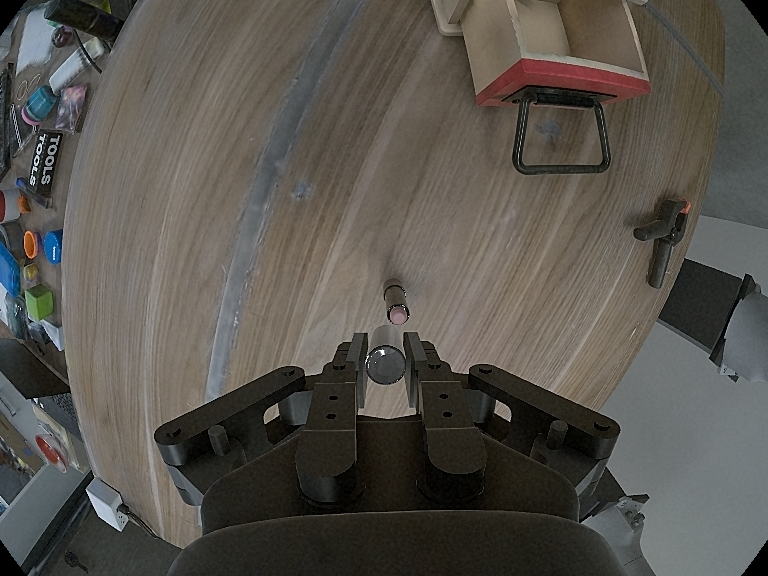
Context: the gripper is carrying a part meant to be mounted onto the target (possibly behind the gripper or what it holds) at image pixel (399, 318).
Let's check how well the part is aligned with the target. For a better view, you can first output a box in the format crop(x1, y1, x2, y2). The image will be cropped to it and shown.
crop(330, 300, 430, 400)
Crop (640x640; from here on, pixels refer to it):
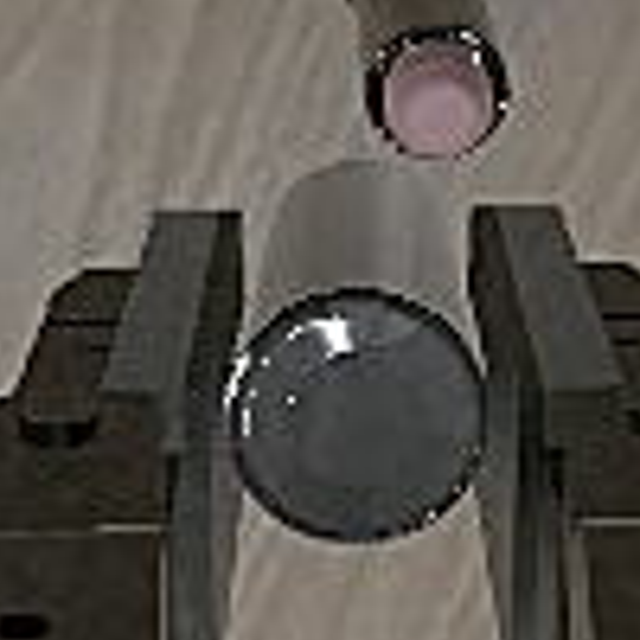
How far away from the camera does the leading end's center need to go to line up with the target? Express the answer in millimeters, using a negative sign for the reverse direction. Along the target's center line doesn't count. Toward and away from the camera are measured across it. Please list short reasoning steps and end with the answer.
Leading end at (359, 256), target at (441, 118)
Gap along the axis ≈ 25.2 mm
Pushed straight on, it lands at (351, 149)
Its miss has a component of 19.4 px farther from the camera
Scale that way ≈ 8.7 px/mm
Offset = 19.4 / 8.7 = 2.2 mm
=> -2.2
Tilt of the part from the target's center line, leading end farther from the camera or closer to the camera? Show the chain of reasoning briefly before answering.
If it were straight, the part would be seen about 27° from end-on
It's seen about 12° from end-on
Its rear end leans 27 - 12 = 15° closer to the camera, so its leading end points farther from the camera
=> Farther
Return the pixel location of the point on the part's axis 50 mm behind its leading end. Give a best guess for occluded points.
(358, 398)
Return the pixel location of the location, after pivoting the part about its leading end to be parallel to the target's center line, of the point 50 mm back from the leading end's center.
(383, 562)
